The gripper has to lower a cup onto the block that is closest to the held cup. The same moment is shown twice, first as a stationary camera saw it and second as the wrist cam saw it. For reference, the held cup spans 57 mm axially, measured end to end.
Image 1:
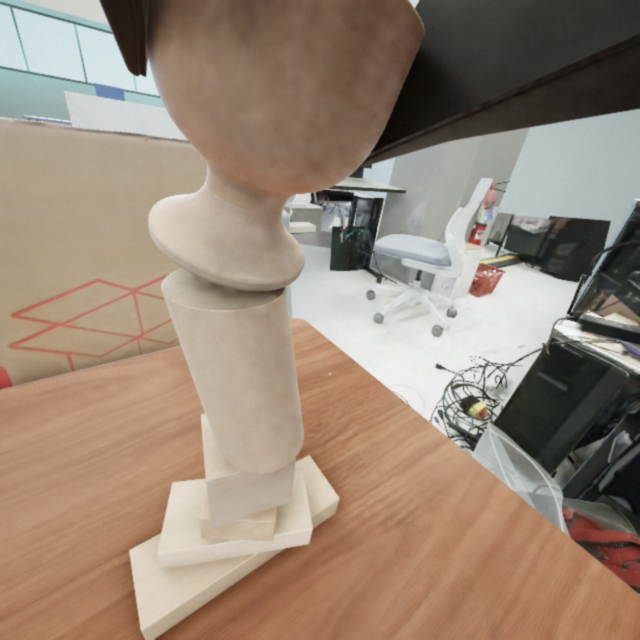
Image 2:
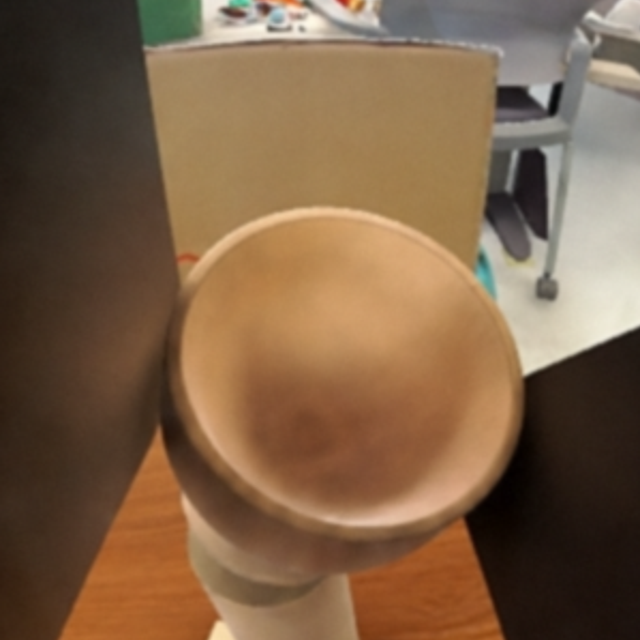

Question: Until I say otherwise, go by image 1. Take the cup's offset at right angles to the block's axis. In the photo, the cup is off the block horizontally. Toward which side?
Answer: The right side

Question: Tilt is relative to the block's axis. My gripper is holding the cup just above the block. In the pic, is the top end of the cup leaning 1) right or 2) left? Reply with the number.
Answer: 1

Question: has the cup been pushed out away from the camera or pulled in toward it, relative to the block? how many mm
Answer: pushed out away from the camera, 8.7 mm

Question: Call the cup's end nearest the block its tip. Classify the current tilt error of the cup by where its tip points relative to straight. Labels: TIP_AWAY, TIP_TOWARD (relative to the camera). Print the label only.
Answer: TIP_AWAY

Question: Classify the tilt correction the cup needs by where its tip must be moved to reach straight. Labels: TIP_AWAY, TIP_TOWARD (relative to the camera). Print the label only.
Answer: TIP_TOWARD

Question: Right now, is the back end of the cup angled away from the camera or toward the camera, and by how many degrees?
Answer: Toward the camera, 13 degrees
